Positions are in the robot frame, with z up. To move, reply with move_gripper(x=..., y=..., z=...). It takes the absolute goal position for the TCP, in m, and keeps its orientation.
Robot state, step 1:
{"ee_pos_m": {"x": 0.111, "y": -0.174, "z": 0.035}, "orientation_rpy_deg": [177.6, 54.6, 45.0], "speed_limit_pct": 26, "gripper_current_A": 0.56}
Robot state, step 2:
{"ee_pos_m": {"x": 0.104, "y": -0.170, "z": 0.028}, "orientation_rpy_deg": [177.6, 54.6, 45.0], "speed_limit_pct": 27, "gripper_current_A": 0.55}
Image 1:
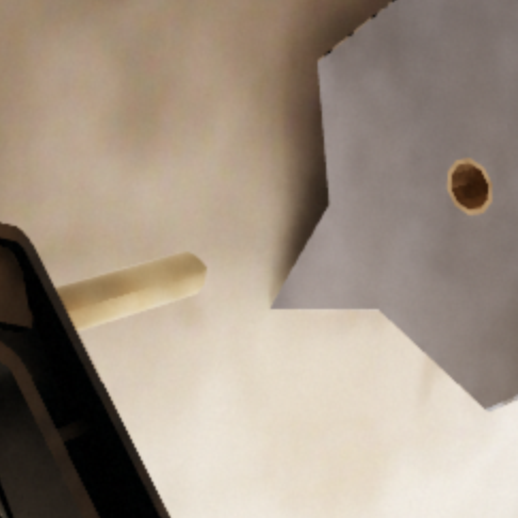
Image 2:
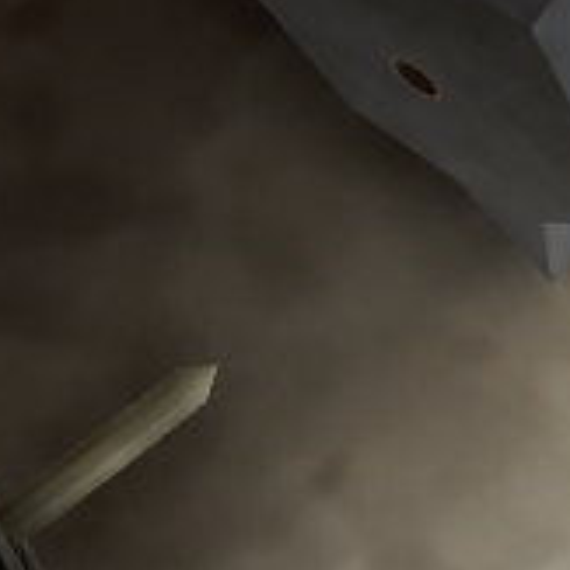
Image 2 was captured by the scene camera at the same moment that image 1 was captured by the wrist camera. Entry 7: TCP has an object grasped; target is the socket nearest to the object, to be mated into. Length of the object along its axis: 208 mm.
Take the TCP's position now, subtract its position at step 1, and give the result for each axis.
{"x": -0.007, "y": 0.004, "z": -0.007}
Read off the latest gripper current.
0.55 A
